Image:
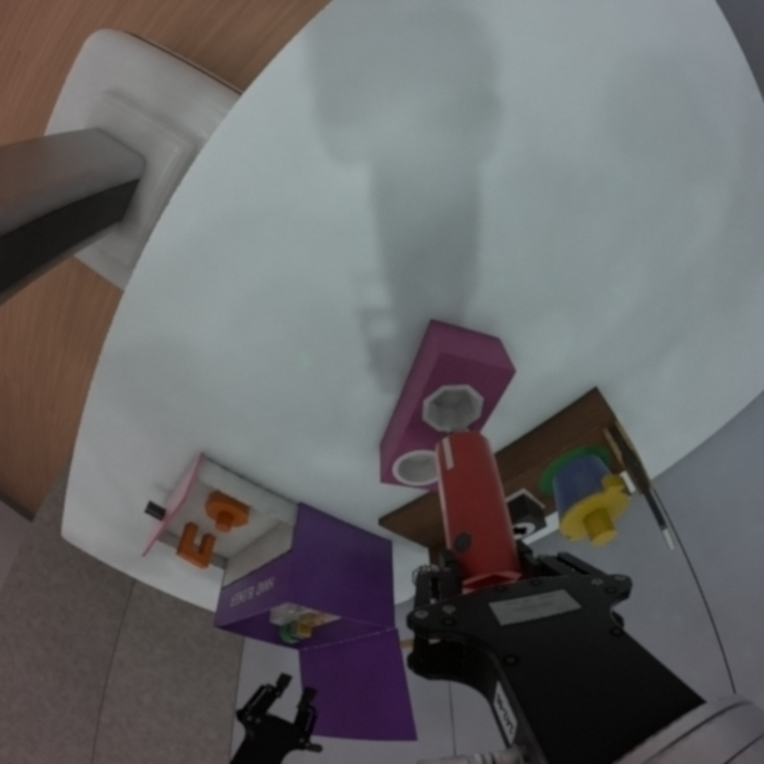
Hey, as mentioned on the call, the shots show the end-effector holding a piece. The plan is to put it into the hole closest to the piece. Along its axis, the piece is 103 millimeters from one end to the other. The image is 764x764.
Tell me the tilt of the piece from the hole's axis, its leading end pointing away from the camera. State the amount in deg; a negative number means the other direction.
-6
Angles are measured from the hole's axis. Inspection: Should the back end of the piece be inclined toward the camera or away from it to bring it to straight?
The back end should be inclined 6° toward the camera.
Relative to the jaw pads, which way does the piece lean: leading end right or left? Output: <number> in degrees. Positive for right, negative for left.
0
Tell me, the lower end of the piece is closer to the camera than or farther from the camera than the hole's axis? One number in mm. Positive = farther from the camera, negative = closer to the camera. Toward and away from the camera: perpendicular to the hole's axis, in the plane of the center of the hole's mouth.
0
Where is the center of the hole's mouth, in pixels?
[452, 409]
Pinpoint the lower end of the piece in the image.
[458, 430]
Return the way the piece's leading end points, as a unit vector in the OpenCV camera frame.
[-0.03, -0.68, 0.73]
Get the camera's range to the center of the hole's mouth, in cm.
26.3 cm
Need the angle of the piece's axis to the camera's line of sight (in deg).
52 degrees
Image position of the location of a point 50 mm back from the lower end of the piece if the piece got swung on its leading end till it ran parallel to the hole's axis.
[471, 491]
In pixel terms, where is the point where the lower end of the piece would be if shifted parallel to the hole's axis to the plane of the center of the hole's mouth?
[453, 408]
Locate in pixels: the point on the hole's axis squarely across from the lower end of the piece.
[457, 430]
